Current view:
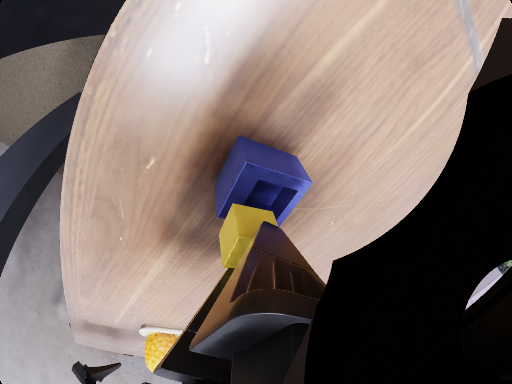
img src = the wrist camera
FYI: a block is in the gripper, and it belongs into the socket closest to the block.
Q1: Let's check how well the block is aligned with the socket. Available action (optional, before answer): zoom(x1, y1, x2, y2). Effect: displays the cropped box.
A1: zoom(130, 140, 310, 320)
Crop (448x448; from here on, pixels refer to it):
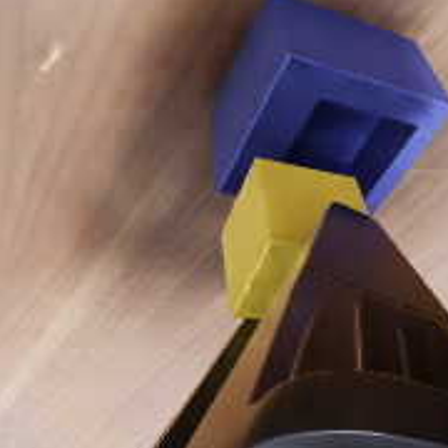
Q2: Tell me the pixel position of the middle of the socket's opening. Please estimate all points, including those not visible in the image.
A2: (343, 155)
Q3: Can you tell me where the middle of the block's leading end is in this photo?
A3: (286, 206)
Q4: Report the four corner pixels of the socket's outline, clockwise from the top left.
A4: (319, 97), (418, 126), (363, 201), (269, 183)
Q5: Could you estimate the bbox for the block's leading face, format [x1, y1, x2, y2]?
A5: [220, 155, 356, 247]
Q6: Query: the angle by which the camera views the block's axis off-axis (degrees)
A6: 46°
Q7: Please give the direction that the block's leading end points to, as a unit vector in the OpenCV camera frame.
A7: [-0.19, -0.59, 0.78]
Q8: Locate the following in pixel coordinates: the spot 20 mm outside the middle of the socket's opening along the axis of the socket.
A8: (364, 217)
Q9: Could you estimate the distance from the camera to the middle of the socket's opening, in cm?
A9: 13.4 cm
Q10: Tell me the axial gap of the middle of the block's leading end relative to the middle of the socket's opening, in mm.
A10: 11.2 mm
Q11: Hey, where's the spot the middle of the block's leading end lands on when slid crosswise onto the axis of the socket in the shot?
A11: (354, 188)
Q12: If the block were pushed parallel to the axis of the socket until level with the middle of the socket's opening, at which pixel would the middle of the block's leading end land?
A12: (279, 172)
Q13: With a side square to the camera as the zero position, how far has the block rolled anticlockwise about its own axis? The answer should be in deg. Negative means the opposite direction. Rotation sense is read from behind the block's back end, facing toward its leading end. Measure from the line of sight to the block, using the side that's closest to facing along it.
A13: -31
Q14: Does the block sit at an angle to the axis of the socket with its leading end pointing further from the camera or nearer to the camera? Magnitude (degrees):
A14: further, 4°
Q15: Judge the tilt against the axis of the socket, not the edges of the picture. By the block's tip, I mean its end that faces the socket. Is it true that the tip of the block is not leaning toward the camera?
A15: Yes
